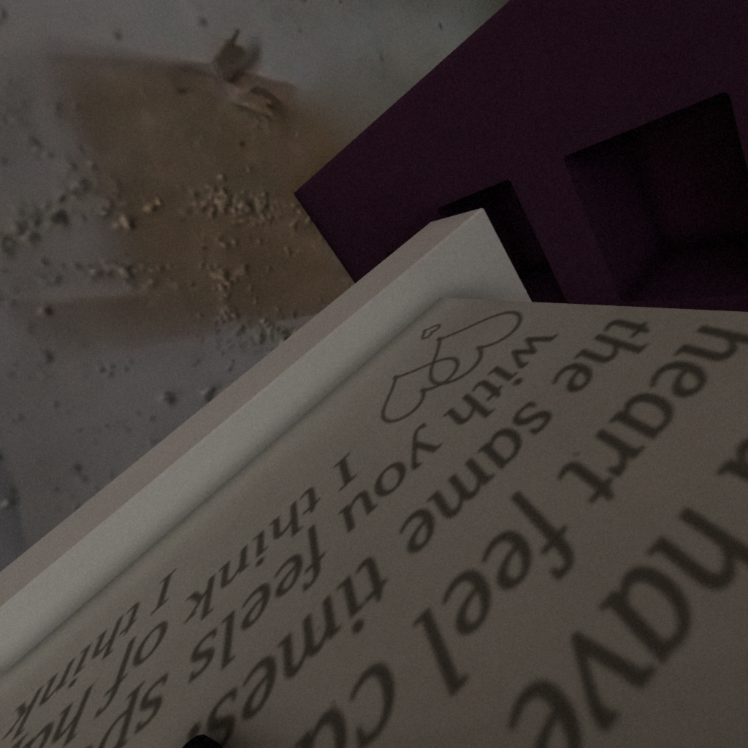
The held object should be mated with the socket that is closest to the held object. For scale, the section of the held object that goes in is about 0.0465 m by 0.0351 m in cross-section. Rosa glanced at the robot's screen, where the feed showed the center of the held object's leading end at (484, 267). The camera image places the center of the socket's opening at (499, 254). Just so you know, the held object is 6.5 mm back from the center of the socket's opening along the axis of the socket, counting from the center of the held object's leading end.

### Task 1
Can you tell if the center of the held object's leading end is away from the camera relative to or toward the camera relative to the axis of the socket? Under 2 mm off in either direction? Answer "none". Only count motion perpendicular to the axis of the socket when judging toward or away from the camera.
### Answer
away
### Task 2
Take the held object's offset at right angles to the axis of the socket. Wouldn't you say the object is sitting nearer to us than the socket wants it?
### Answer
No
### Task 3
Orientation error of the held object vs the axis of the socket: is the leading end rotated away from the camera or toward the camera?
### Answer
toward
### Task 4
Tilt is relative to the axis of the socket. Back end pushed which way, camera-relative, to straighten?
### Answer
Toward the camera.
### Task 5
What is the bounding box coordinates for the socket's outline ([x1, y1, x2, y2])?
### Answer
[436, 178, 568, 309]
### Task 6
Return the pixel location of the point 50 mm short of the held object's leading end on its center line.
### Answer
(388, 350)
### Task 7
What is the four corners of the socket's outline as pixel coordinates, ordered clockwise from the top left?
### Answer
(436, 208), (509, 178), (568, 304), (492, 309)
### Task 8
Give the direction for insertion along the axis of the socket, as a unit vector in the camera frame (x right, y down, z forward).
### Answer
[0.69, -0.66, 0.30]
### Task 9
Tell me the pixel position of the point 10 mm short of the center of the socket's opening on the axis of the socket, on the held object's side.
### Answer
(483, 269)
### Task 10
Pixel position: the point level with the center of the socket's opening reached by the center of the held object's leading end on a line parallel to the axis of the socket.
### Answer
(494, 257)
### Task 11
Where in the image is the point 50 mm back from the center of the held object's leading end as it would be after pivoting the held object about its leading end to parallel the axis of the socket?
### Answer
(397, 351)
